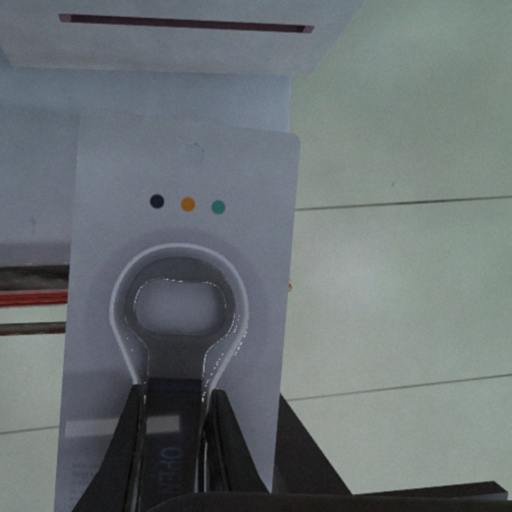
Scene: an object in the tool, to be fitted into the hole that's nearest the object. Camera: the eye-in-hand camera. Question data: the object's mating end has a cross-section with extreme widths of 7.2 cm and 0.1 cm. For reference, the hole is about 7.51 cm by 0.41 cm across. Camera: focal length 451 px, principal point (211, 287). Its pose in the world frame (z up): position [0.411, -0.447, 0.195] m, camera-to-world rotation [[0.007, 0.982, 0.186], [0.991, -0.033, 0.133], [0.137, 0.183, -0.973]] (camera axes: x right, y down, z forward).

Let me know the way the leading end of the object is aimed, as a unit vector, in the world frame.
[-0.98, 0.10, -0.15]

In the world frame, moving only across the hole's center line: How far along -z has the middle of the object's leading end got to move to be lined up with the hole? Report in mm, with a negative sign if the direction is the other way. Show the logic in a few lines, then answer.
Move right ≈ 0.1 mm, along [-0.02, 0.99, 0.11]
Move farther from the camera ≈ -2.5 mm, along [0.20, 0.11, -0.97]
z: 0.1 × 0.11 + -2.5 × -0.97 = 2.4 mm
Final answer: -2.4

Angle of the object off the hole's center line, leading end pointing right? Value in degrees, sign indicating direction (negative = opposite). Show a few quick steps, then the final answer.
Leading end at (194, 121)
50 mm back along its center line: (182, 275)
If it were straight, that would be at (199, 275)
The difference has a component of 16.8 px left
At about 3.07 px/mm, that's 16.8 / 3.07 = 5.5 mm
Its rear end leans asin(5.5 / 50) = 6° that way, so its leading end points right
Final answer: +6

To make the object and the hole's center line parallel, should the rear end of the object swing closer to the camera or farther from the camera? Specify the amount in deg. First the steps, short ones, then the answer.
If it were straight, the object would be seen about 69° from end-on
It's seen about 72° from end-on
Its rear end leans 72 - 69 = 3° farther from the camera, so its leading end points closer to the camera
Final answer: Closer, 3°

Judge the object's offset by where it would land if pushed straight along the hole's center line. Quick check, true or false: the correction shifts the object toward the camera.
True

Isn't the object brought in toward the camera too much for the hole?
No

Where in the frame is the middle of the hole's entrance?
(191, 23)

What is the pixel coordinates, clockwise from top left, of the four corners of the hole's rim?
(68, 14), (306, 25), (301, 32), (71, 22)

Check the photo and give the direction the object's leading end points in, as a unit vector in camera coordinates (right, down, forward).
[0.08, -1.00, -0.03]

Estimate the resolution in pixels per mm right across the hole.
3.1

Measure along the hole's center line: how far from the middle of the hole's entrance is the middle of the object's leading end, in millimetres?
30.6 mm

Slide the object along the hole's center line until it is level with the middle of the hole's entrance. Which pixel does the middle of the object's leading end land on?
(190, 28)

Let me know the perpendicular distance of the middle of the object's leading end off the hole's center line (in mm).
2.5 mm
